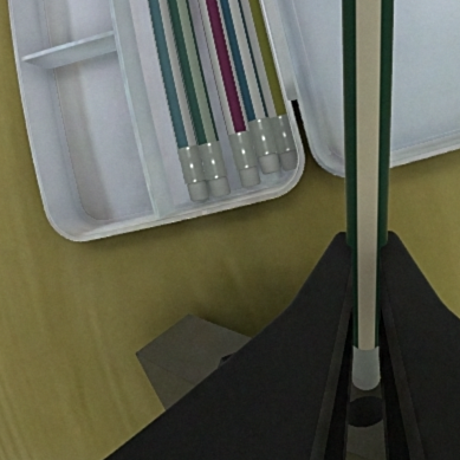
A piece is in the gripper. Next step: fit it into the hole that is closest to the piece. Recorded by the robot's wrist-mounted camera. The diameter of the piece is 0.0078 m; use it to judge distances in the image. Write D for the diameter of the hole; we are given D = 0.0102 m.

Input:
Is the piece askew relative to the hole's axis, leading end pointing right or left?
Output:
Left
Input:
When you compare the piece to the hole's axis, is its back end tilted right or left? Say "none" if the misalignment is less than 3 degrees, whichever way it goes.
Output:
Right
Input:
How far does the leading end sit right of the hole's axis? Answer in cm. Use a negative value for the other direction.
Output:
0.23
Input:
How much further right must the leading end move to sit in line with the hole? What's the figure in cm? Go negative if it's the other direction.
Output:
-0.23
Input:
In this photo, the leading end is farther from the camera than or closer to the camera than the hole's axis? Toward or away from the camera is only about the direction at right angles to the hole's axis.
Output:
Farther
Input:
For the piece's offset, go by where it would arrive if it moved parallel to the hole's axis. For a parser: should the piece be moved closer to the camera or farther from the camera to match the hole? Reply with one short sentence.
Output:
It should be moved closer to the camera.
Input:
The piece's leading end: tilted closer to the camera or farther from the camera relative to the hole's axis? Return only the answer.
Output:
Farther
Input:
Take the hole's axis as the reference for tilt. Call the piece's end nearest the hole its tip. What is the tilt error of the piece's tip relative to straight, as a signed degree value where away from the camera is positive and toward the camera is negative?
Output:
+16°
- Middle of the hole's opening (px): (365, 411)
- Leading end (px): (365, 380)
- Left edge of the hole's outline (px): (343, 417)
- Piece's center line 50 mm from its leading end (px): (366, 234)
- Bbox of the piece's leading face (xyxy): [352, 369, 379, 391]
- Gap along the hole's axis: 0.17 cm
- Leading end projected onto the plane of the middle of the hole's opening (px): (367, 385)
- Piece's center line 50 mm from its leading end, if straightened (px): (314, 202)
